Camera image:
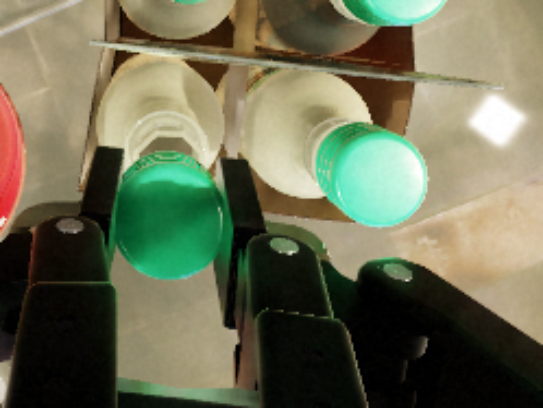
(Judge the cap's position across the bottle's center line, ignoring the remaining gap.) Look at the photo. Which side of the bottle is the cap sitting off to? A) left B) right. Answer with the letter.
A
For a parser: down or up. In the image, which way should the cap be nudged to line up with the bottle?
up
